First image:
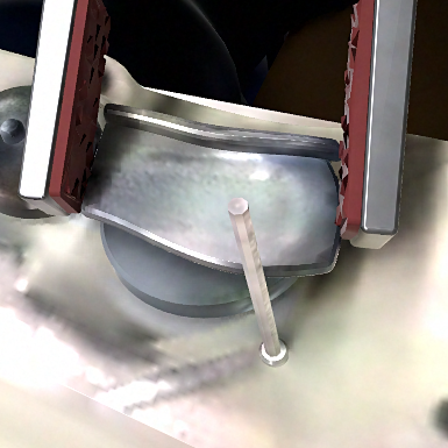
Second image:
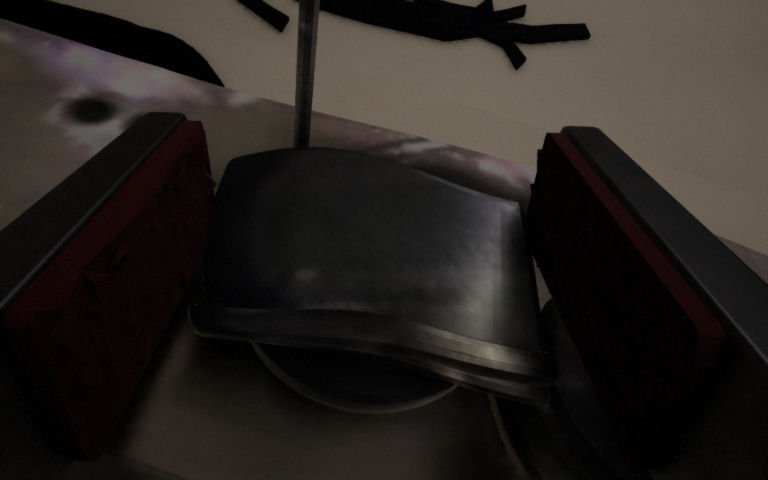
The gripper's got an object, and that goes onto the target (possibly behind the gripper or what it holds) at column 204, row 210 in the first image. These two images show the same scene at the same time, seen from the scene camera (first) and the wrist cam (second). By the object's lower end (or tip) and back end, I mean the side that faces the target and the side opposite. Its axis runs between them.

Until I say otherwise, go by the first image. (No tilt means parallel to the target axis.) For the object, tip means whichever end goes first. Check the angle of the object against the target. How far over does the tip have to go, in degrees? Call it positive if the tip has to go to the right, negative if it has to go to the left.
+9.2°
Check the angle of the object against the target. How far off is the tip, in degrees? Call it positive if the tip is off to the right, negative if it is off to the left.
-9.2°
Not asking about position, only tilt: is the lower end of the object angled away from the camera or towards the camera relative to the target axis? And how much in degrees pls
Towards, 5.1°
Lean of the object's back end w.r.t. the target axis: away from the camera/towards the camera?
Away
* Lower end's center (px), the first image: (204, 195)
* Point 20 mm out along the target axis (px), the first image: (186, 145)
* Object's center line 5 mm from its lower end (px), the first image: (204, 176)
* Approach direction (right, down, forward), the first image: [0.25, 0.61, 0.75]
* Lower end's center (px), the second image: (377, 256)
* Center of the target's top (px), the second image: (377, 271)
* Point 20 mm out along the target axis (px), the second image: (401, 190)
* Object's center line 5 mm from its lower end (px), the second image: (378, 242)
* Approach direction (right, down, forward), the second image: [-0.16, 0.54, 0.83]
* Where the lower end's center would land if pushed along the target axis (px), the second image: (372, 272)
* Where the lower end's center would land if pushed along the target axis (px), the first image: (208, 209)
